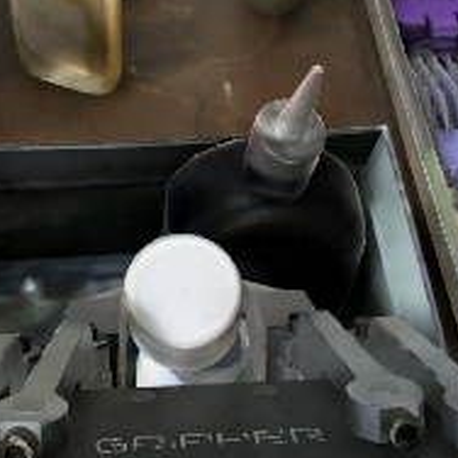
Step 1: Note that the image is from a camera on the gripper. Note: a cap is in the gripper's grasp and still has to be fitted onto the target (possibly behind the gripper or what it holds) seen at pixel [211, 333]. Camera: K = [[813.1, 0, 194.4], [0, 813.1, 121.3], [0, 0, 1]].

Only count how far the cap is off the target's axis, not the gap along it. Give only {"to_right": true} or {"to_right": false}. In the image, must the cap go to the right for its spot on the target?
{"to_right": true}

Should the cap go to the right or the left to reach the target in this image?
The right

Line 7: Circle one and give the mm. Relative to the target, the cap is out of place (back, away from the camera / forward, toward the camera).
Forward, toward the camera, 2.4 mm
